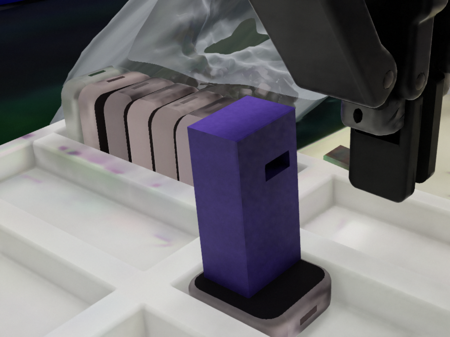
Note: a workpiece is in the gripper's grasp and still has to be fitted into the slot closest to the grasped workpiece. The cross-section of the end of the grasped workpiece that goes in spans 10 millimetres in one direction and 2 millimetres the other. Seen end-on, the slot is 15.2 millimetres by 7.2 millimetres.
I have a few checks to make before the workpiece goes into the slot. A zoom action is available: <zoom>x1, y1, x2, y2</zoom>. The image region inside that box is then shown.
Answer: <zoom>200, 50, 350, 200</zoom>
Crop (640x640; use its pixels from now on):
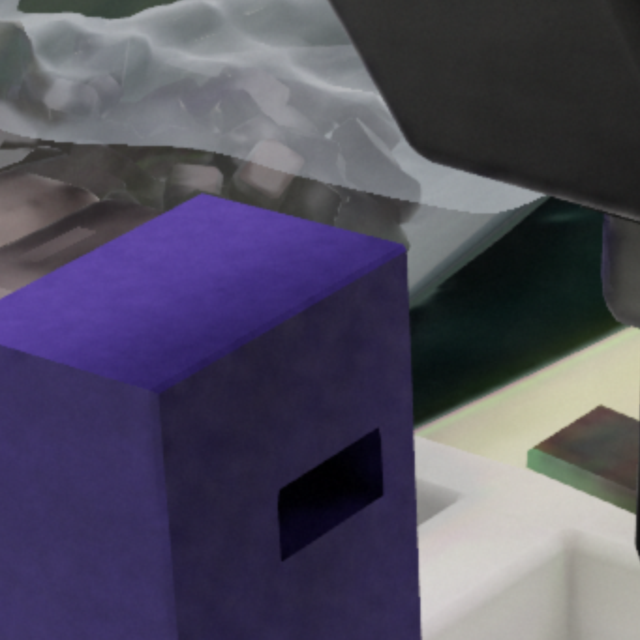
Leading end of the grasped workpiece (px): (562, 434)
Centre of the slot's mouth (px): (331, 493)
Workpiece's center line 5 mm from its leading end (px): (611, 455)
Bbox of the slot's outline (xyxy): [276, 425, 383, 562]
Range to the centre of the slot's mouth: 28.5 cm
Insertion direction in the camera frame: [-0.75, -0.26, 0.61]
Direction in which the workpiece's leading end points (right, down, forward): [-0.73, -0.35, 0.59]
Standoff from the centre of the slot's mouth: 23.9 mm
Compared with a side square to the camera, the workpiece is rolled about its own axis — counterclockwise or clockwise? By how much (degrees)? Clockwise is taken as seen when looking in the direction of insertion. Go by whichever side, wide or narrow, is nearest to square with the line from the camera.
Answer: Counterclockwise, 35 degrees
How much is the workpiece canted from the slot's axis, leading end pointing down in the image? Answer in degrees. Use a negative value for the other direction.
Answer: -6
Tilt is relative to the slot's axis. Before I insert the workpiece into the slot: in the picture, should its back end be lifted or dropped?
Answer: Lifted
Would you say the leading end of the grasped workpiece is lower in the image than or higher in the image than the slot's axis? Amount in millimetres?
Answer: Higher, 10.7 mm
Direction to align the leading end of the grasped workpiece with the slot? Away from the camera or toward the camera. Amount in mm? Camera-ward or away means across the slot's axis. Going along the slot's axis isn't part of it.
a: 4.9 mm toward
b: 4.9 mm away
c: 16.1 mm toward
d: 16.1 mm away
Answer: b
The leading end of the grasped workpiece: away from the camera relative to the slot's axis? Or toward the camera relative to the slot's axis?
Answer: Toward
